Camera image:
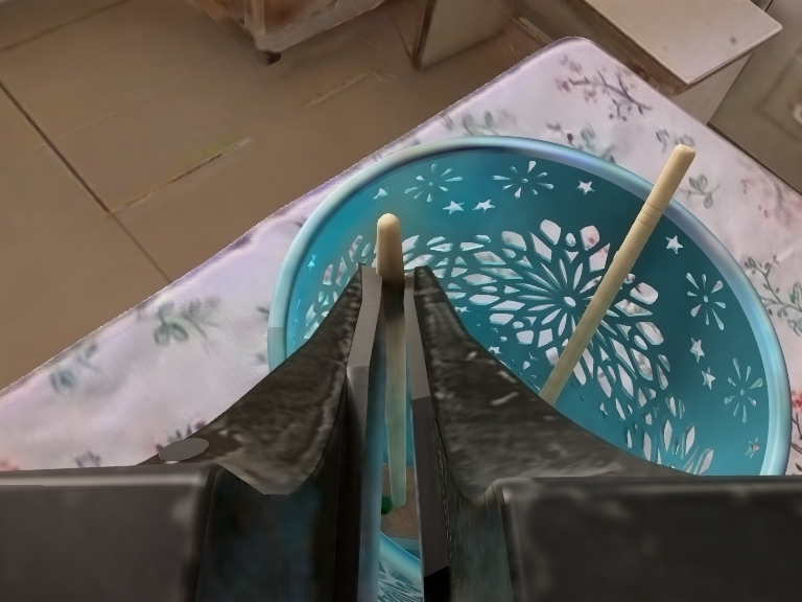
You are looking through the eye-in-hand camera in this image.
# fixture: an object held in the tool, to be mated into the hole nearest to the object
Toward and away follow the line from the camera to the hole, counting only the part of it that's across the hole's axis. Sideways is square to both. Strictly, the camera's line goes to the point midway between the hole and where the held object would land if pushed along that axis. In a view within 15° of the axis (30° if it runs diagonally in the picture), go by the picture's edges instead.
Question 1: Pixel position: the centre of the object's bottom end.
(398, 500)
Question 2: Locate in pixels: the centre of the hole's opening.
(383, 505)
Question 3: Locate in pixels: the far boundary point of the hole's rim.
(386, 497)
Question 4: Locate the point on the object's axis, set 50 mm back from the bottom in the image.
(397, 463)
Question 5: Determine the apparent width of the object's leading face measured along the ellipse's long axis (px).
15 px
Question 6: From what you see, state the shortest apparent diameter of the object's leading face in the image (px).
14 px
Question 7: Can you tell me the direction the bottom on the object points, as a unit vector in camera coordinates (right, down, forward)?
[0.01, 0.47, 0.88]
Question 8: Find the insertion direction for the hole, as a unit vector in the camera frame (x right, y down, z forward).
[-0.13, 0.50, 0.86]
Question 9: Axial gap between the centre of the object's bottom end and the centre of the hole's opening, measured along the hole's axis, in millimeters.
5.7 mm
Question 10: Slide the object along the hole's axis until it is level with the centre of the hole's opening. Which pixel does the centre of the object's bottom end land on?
(397, 504)
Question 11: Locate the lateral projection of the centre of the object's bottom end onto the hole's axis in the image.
(384, 501)
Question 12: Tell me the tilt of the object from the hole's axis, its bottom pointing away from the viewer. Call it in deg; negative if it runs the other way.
5
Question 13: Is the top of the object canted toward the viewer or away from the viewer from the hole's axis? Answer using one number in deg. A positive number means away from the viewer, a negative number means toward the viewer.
-5
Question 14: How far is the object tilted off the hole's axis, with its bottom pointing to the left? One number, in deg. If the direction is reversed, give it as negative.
-6
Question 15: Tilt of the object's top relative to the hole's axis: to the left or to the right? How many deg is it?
Left, 6°
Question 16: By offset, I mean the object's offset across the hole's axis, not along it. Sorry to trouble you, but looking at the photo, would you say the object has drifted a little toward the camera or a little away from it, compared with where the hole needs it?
away
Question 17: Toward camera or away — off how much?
2.7 mm away from the camera.
